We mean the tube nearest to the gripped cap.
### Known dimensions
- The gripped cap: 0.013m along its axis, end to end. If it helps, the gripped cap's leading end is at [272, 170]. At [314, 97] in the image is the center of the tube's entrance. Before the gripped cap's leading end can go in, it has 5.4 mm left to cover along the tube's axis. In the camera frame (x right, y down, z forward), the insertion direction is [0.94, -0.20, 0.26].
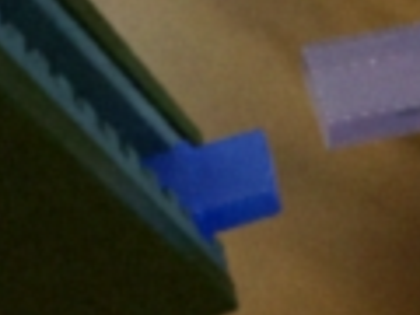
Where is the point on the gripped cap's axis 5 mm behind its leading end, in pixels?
[223, 184]

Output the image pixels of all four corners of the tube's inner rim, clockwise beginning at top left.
[302, 49], [326, 123], [326, 146], [302, 73]

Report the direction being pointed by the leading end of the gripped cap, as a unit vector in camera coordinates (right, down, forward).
[0.96, -0.29, 0.04]

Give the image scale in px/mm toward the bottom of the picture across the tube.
10.2

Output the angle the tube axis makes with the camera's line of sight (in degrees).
81

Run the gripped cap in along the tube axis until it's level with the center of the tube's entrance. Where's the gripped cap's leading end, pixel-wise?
[325, 159]

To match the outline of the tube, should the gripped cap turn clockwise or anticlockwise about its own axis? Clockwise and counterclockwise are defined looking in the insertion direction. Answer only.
clockwise

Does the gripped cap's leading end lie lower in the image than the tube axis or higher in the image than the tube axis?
lower

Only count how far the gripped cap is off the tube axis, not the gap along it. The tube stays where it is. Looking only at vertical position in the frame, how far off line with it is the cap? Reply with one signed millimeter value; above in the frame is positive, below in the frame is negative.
-6.2 mm

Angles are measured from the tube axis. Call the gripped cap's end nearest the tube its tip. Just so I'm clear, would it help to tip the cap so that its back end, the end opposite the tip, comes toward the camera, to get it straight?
Yes

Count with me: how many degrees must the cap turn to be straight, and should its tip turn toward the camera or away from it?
13 degrees, away from the camera.

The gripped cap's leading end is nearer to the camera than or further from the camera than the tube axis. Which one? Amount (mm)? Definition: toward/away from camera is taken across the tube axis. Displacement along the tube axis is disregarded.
Hard to tell from this view: somewhere between 1.0 mm nearer and 10.0 mm further. A closer look or another angle would help.

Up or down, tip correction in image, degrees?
Down 5°

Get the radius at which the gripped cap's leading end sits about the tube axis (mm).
6.3
